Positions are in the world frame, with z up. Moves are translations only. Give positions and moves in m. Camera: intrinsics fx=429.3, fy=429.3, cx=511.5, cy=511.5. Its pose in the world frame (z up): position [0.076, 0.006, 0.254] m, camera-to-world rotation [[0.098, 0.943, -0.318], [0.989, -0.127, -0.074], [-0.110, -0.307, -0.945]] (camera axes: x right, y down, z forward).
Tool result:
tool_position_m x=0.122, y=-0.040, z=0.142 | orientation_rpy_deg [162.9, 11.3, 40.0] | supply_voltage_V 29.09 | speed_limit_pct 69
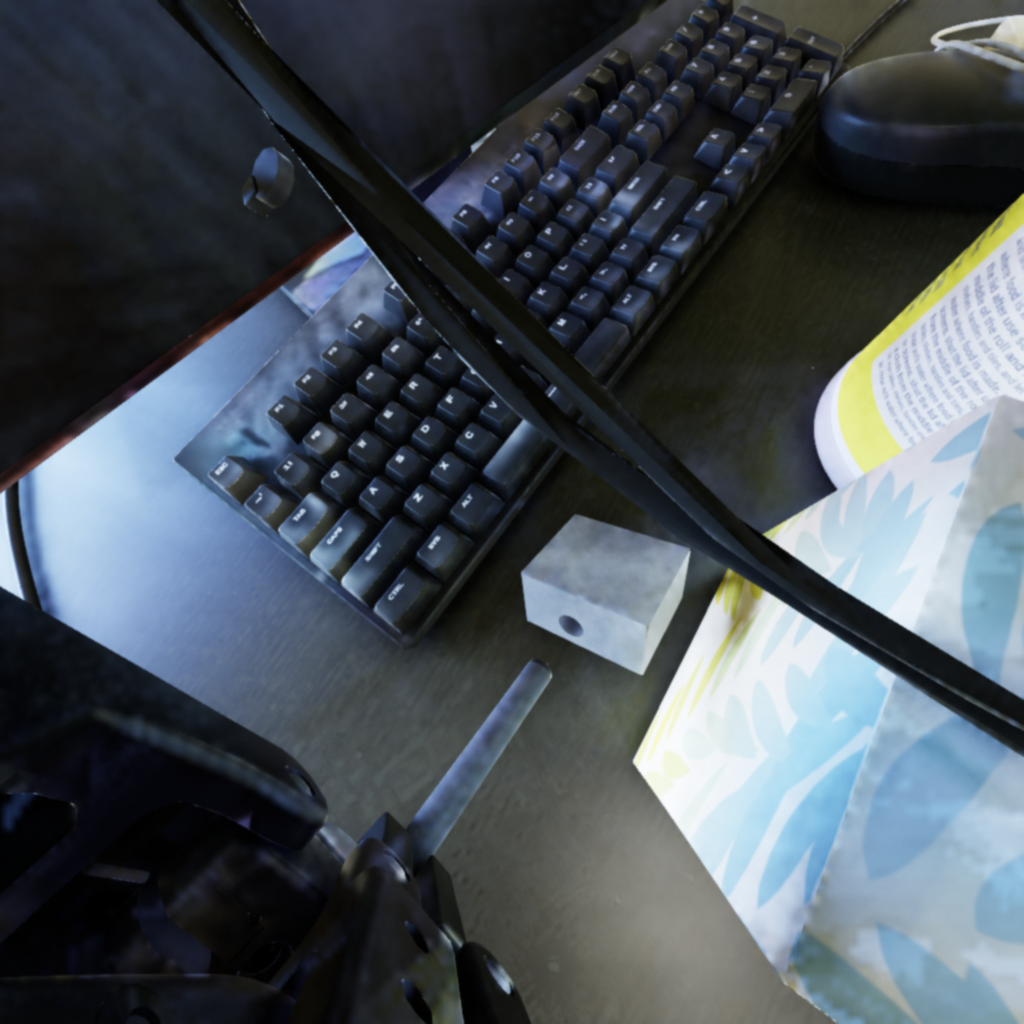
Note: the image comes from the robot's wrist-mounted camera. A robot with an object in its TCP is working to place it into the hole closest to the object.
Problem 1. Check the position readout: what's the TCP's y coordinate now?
-0.040
